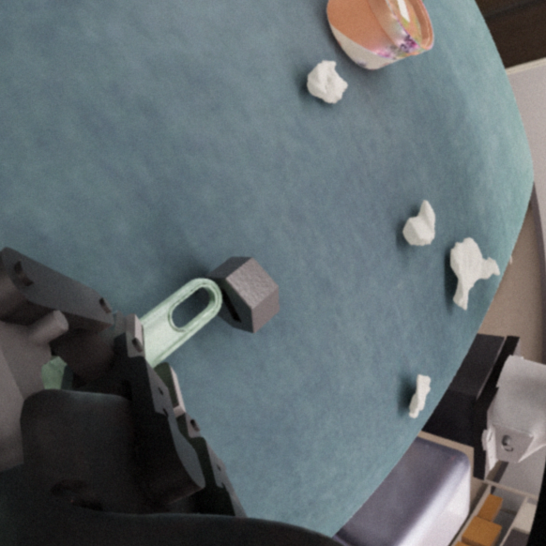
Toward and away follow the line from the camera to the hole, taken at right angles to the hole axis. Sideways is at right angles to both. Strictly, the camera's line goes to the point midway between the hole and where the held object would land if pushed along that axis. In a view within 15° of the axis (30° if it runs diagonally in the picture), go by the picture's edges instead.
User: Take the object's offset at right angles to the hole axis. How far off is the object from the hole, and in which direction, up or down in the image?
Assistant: 11.0 mm up

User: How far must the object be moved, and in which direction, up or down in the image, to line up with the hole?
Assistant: 11.0 mm down

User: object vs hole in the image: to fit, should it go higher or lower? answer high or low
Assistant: low
